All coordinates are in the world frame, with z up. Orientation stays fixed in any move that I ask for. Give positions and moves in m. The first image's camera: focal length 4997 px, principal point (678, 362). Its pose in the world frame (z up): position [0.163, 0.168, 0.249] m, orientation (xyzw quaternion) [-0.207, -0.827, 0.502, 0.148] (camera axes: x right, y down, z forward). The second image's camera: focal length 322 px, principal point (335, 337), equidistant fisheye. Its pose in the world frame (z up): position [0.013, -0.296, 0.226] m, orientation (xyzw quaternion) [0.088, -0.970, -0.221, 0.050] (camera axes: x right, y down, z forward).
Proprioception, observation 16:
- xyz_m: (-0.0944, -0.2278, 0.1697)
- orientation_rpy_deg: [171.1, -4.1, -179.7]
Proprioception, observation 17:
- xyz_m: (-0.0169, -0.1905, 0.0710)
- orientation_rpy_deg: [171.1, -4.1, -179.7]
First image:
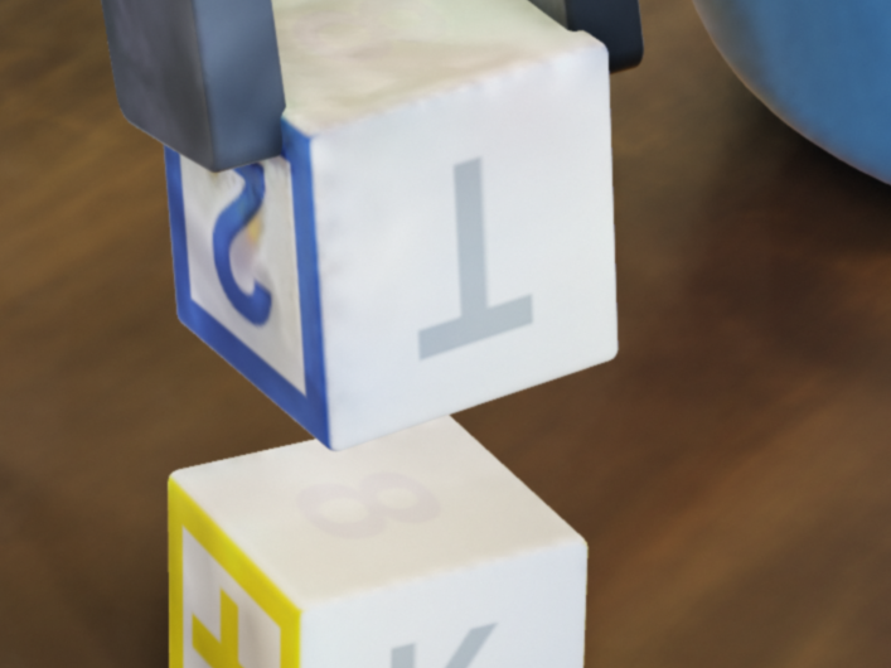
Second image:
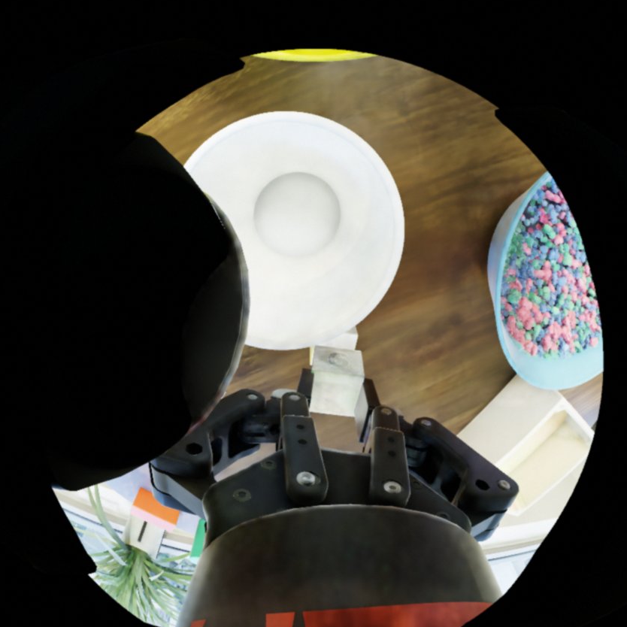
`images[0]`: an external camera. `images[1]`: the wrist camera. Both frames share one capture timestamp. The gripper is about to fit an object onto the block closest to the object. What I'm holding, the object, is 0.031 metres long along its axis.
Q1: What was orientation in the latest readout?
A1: [171.1, -4.1, -179.7]

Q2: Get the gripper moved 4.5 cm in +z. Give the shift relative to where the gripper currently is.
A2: (0.0000, 0.0000, 0.0450)

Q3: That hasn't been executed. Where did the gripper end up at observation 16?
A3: (-0.0944, -0.2278, 0.1697)
